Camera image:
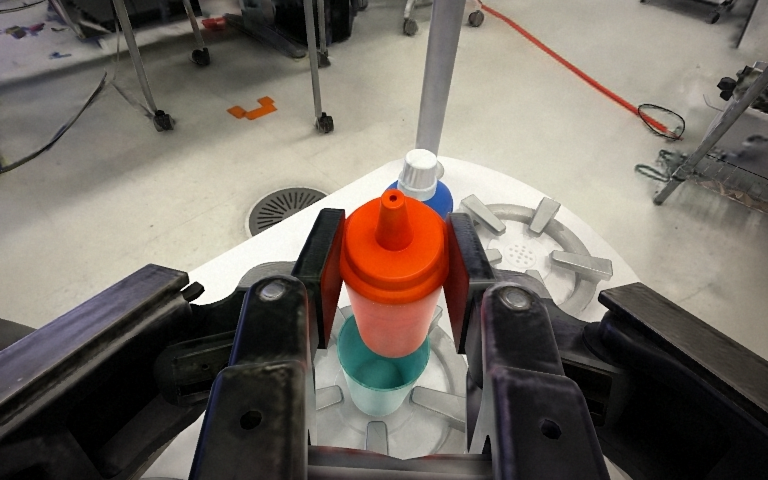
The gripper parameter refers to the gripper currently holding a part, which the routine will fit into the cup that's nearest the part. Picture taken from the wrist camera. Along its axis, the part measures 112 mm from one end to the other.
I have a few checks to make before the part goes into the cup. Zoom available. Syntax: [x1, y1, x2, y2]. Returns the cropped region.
[180, 60, 550, 430]
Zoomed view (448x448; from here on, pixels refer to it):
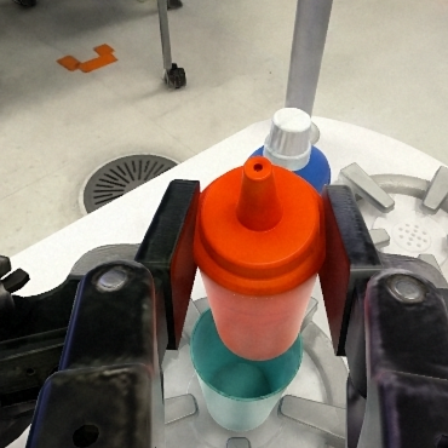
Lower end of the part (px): (258, 317)
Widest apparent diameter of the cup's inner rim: 108 px
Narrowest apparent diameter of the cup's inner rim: 101 px
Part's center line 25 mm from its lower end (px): (258, 299)
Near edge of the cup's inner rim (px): (238, 397)
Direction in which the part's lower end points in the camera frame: [0.02, 0.46, 0.89]
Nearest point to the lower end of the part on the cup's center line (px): (248, 326)
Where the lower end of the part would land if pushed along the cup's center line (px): (255, 334)
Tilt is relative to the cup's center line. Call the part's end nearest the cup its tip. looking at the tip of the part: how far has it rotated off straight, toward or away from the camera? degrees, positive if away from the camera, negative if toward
+13°
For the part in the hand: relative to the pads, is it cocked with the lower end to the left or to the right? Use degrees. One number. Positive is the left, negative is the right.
-2
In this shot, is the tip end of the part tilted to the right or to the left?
It's tilted to the right.
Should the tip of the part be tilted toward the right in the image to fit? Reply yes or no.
no
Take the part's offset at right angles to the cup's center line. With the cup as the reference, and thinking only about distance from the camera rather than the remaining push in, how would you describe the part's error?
Further from the camera than the target
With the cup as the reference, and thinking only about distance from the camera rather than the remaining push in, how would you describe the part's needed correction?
Closer to the camera
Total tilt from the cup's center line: 13°
